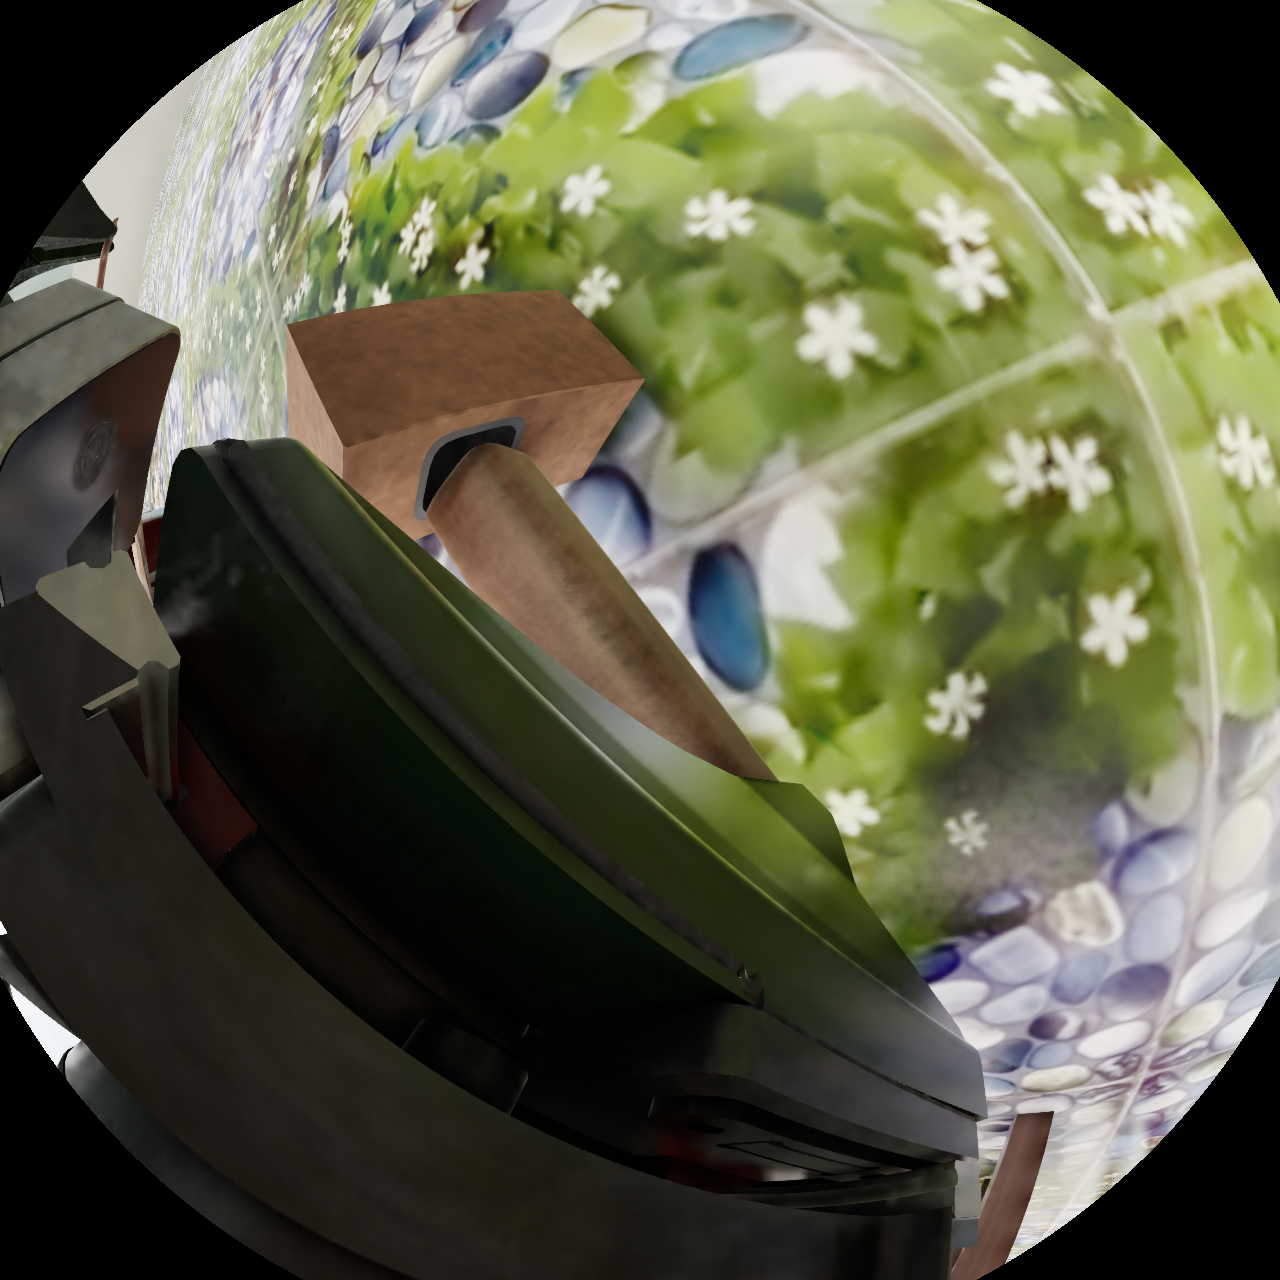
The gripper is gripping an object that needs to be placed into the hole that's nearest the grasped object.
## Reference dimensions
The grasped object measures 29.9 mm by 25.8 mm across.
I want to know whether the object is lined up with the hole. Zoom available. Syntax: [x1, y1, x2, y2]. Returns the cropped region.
[300, 410, 770, 880]
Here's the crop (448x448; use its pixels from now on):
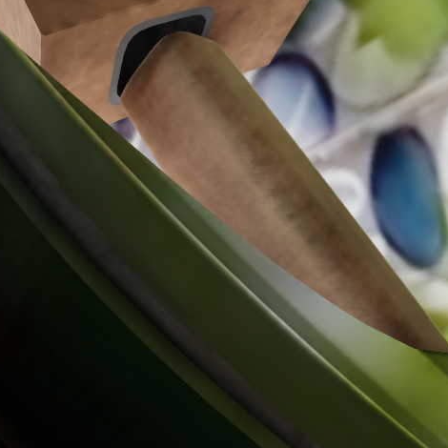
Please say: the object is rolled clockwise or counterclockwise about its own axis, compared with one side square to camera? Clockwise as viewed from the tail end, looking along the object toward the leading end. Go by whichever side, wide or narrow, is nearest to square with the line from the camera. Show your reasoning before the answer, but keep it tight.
Across its leading end, its midline runs from (141, 99) to (193, 34)
Square to the camera, that would run from (129, 94) to (203, 42)
So it's rolled about 27° counterclockwise
Final answer: counterclockwise
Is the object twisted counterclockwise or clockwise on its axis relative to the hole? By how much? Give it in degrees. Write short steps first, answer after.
Across its leading end, its midline runs from (141, 99) to (193, 34)
Matched to the hole, that would run from (159, 97) to (174, 33)
So it's rolled about 31° clockwise
Final answer: clockwise, 31°
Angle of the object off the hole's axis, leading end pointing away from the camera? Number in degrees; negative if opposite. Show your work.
Leading end at (166, 67)
50 mm back along its center line: (257, 197)
If it were straight, that would be at (259, 202)
The difference has a component of 3.8 px toward the camera
At about 0.62 px/mm, that's 3.8 / 0.62 = 6.1 mm
Its tail end leans asin(6.1 / 50) = 7° that way, so its leading end points away from the camera
Final answer: 7
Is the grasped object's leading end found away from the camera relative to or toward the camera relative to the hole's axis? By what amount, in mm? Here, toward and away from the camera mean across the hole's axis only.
away, 4.2 mm
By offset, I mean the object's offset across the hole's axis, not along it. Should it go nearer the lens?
Yes
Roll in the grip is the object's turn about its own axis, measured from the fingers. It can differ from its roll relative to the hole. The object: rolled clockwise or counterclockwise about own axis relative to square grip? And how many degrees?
clockwise, 4°
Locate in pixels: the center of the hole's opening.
(160, 57)
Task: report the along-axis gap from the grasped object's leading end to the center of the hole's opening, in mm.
1.8 mm
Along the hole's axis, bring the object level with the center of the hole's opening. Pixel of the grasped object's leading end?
(163, 63)
